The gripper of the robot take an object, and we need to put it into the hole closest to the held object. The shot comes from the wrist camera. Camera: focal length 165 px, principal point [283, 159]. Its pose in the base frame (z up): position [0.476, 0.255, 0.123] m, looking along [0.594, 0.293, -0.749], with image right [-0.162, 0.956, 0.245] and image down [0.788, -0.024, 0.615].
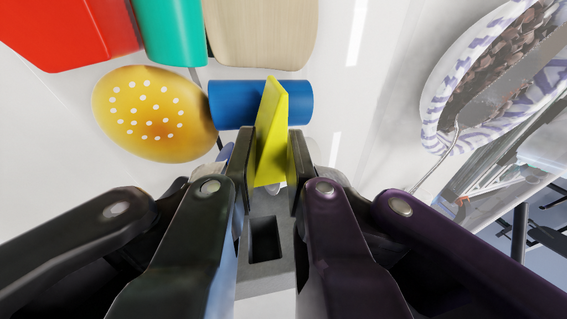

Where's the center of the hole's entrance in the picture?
[263, 236]
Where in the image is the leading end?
[264, 167]
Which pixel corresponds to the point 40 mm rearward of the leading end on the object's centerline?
[256, 100]
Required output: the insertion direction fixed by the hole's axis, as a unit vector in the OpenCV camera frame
[-0.01, 0.78, 0.63]
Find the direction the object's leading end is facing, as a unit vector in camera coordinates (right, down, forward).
[0.01, 0.77, 0.64]
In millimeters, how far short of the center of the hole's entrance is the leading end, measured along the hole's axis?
48.2 mm
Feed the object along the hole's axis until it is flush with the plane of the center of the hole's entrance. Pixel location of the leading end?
[268, 212]
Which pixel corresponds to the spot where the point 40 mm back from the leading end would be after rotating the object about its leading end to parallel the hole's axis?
[259, 100]
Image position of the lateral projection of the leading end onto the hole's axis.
[257, 191]
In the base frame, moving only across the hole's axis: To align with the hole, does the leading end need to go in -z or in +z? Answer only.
+z
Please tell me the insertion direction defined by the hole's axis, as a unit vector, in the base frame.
[0.99, 0.15, 0.00]
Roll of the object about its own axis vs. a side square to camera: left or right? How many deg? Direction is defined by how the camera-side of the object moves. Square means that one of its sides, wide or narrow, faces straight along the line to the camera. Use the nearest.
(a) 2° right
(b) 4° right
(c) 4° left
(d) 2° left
b
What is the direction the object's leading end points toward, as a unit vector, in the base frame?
[0.98, 0.18, 0.00]
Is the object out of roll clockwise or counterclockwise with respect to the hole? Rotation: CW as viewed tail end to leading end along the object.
counterclockwise
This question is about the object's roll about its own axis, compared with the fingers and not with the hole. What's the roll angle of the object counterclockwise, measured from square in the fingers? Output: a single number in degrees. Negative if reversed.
11
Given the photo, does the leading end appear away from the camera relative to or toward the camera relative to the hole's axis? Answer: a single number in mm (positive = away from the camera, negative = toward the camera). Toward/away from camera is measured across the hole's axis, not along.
18.3
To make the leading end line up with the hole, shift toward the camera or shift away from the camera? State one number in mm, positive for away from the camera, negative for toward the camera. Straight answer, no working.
-18.3
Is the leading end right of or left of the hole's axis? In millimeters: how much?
right, 5.0 mm
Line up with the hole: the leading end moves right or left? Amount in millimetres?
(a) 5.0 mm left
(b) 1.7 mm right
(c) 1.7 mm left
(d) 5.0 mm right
a
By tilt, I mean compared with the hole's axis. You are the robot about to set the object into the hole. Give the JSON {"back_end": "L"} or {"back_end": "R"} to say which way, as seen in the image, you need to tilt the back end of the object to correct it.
{"back_end": "R"}
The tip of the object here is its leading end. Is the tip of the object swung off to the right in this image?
Yes.
